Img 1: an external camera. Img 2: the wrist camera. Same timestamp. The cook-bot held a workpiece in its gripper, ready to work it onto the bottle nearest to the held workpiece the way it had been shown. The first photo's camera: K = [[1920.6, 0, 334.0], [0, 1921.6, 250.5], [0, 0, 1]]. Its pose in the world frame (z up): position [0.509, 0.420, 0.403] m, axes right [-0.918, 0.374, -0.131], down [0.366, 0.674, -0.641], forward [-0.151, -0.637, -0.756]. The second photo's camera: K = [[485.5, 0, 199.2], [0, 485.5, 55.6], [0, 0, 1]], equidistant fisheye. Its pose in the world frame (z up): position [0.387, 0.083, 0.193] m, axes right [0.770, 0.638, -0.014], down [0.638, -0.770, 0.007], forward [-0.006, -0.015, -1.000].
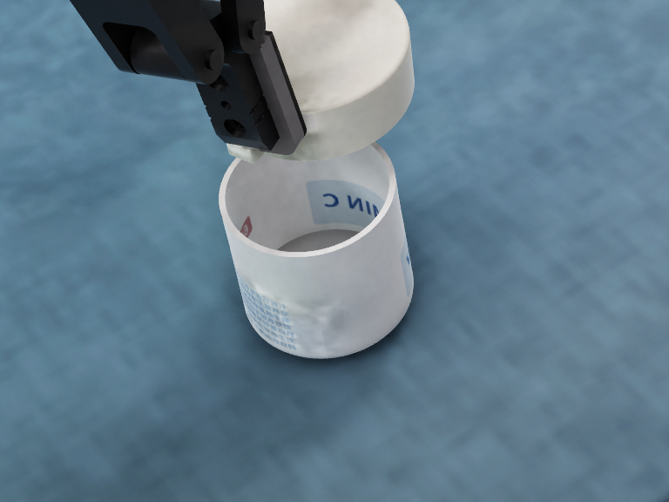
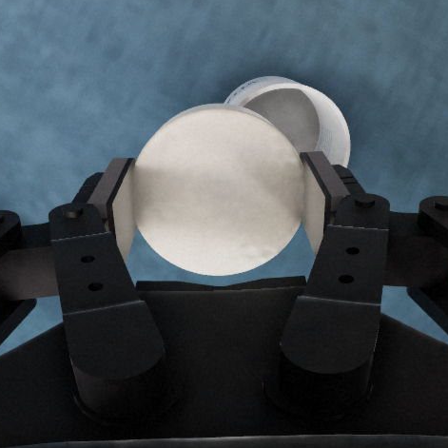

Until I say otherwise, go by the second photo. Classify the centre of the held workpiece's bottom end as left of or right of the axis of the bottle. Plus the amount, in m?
Left, 0.0249 m
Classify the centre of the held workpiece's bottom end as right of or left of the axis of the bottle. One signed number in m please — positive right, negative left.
-0.0249
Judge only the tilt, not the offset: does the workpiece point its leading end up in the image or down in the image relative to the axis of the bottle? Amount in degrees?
Up, 1 degree
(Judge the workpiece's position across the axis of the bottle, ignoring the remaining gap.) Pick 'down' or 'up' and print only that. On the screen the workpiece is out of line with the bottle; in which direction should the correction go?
up
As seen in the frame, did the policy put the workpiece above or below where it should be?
Below
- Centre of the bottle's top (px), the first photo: [306, 188]
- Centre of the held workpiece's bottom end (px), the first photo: [318, 92]
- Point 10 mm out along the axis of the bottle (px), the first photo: [301, 163]
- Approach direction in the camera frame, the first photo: [0.13, 0.64, 0.76]
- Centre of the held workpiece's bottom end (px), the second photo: [218, 180]
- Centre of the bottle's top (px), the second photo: [286, 149]
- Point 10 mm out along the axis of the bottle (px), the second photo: [291, 155]
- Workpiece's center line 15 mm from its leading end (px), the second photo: [218, 193]
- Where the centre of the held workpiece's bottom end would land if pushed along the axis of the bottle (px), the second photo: [217, 172]
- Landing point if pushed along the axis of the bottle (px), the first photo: [323, 118]
